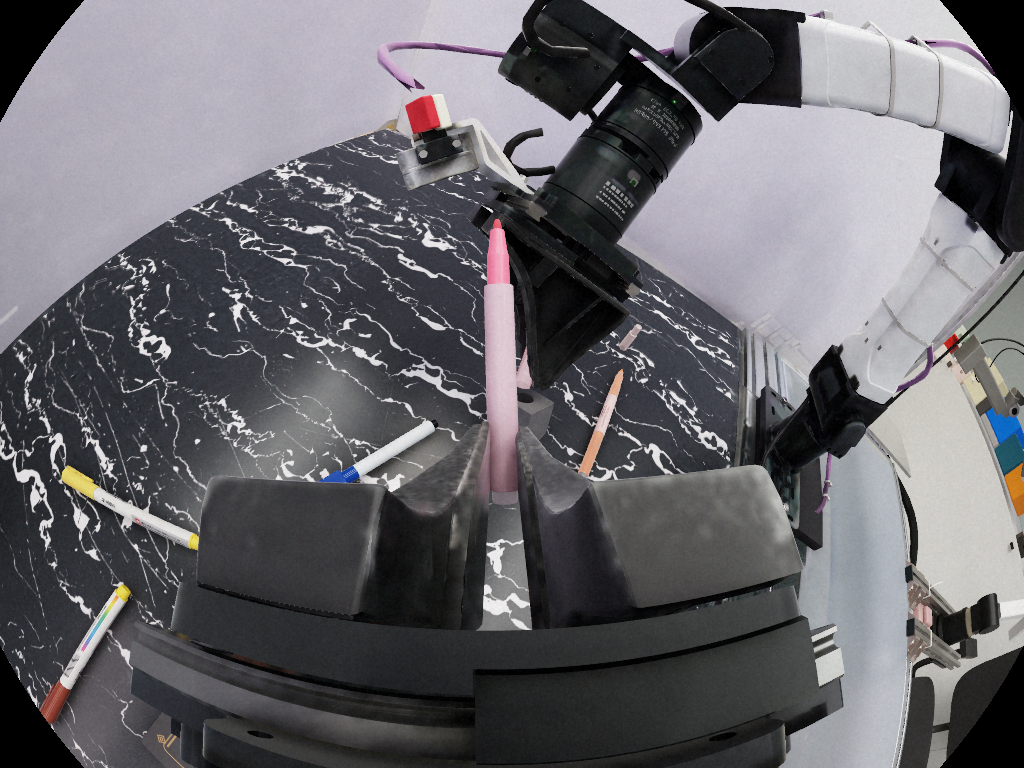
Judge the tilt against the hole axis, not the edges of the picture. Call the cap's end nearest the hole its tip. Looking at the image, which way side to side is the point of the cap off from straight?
Left
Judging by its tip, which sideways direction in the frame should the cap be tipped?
Right
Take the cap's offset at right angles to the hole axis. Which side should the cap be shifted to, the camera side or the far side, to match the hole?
The camera side, 4.8 mm.
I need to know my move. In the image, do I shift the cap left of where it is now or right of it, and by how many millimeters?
Right of it, 3.7 mm
